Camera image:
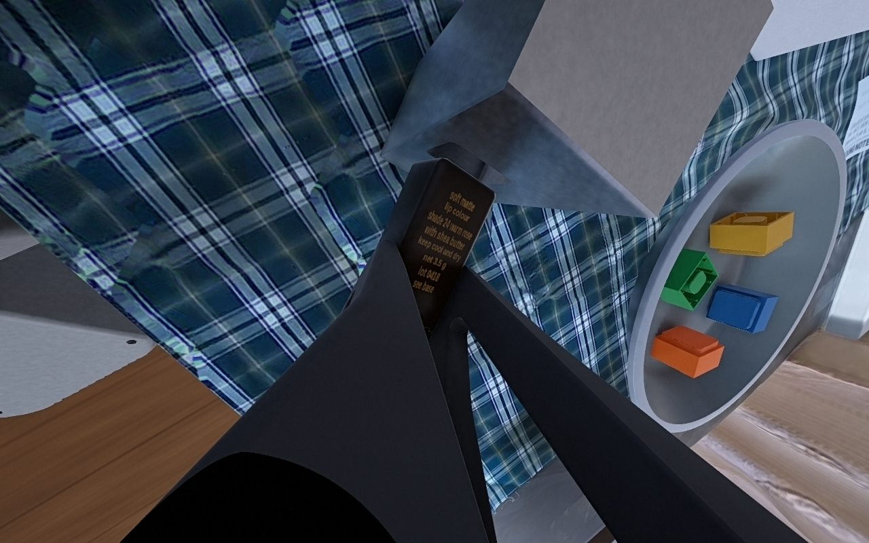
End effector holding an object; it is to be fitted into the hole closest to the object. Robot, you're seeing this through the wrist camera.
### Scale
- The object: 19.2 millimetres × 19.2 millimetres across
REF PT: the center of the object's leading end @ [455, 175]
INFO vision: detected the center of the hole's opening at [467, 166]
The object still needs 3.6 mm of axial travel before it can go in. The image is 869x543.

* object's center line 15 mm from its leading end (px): [432, 225]
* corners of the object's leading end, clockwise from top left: [413, 159], [444, 153], [500, 192], [462, 190]
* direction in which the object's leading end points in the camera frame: [0.42, -0.91, -0.09]
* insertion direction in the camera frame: [0.42, -0.90, -0.11]
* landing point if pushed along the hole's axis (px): [460, 162]
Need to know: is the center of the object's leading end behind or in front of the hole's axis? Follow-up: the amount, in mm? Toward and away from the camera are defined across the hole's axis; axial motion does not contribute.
0.4 mm in front
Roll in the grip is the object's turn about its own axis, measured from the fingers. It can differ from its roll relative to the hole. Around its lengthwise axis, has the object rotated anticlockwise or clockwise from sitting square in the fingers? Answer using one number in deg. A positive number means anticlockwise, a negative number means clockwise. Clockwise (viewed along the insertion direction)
-7.8
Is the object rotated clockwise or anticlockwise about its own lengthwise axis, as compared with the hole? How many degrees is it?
4.8° clockwise
